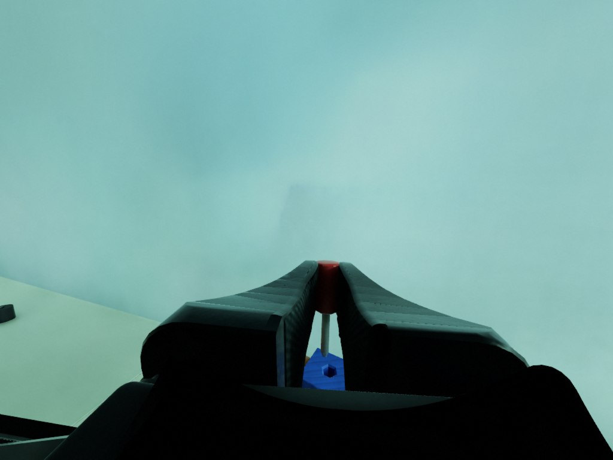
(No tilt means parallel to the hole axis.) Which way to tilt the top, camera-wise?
Toward the camera.
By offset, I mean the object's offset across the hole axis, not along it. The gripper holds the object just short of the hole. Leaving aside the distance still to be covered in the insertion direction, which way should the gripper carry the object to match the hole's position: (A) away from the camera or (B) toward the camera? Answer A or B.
B
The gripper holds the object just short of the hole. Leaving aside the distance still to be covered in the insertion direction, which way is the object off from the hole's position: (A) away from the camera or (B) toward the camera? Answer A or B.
A
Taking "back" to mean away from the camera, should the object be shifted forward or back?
forward
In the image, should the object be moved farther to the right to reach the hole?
Yes
